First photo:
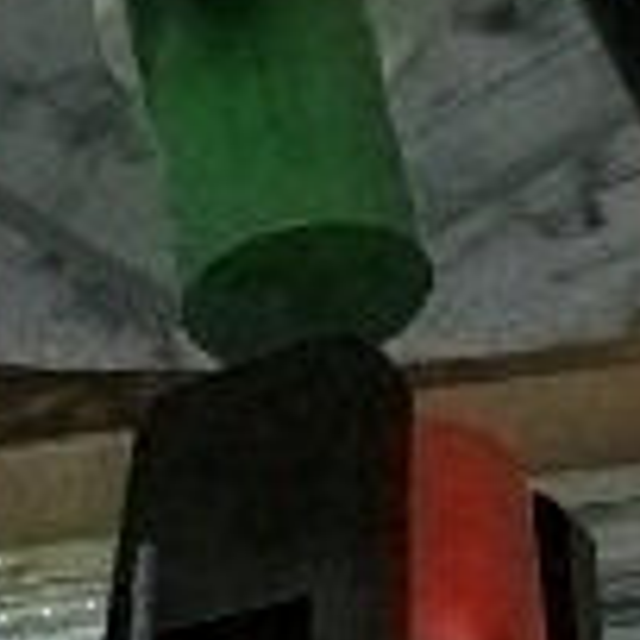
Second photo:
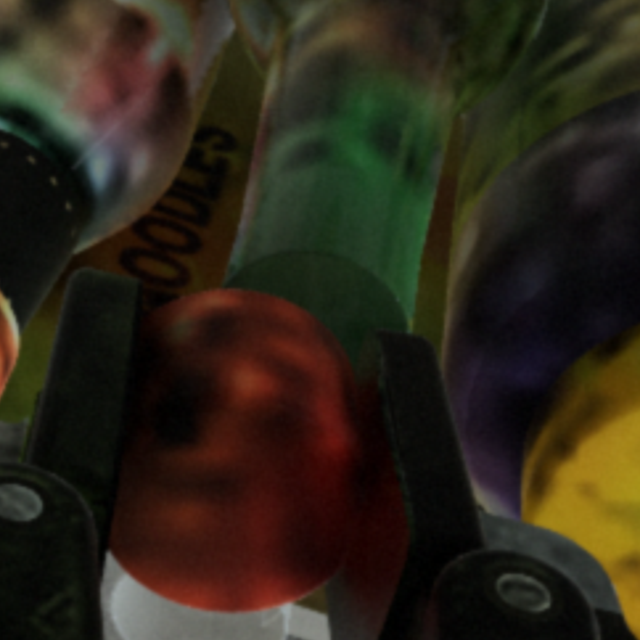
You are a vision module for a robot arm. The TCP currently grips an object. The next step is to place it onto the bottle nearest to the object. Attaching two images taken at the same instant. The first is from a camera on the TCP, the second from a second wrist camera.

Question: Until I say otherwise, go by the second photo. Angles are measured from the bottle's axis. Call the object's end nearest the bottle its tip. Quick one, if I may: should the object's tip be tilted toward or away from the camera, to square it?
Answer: Toward

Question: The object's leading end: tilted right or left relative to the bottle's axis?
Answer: Left

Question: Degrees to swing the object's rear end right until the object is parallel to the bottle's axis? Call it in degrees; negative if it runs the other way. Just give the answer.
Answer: -8

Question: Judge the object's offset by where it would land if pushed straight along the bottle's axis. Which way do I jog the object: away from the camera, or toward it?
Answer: away
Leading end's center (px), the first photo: (374, 494)
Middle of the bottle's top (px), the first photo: (309, 301)
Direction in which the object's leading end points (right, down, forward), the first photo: [0.00, -0.74, 0.68]
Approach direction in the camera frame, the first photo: [-0.17, -0.75, 0.64]
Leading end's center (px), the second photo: (231, 396)
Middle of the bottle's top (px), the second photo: (311, 334)
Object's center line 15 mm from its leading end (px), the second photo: (229, 490)
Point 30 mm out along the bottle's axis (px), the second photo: (270, 528)
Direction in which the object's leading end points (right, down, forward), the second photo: [0.00, -0.54, 0.84]
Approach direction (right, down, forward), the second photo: [0.15, -0.60, 0.78]
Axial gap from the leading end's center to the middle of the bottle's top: 15 mm
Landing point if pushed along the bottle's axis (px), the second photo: (255, 308)
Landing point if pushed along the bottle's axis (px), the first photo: (339, 337)
